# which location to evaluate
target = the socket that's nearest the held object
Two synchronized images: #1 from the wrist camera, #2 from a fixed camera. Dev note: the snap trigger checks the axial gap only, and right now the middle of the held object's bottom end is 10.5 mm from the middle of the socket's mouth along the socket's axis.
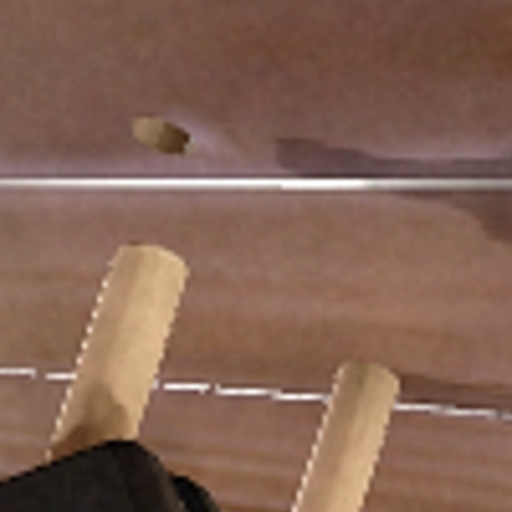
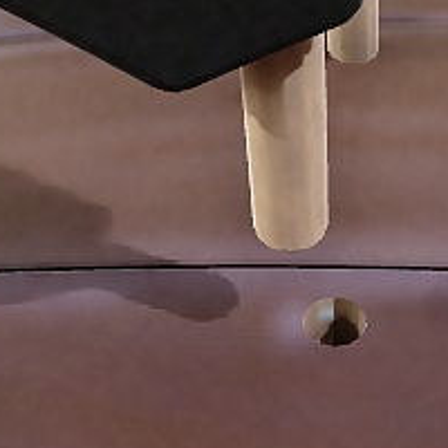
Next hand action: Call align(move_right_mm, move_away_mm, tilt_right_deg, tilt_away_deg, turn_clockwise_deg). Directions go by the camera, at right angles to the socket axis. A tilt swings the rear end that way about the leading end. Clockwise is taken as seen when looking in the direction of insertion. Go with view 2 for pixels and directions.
align(3.4, -0.2, 0, -4, 0)
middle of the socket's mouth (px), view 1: [164, 137]
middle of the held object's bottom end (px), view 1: [154, 255]
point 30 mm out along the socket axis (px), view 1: [27, 488]
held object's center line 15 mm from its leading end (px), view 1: [92, 442]
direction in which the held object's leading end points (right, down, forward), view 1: [0.31, -0.90, 0.32]
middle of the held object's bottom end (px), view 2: [290, 231]
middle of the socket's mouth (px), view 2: [334, 321]
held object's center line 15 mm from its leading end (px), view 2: [282, 64]
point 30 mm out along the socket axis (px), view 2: [329, 15]
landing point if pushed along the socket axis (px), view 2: [295, 320]
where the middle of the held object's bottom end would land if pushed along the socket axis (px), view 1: [199, 137]

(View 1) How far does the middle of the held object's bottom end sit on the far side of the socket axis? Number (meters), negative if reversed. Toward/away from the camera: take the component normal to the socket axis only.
-0.0022

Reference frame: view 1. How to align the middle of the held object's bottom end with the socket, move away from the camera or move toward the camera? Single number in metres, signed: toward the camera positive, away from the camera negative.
-0.0022
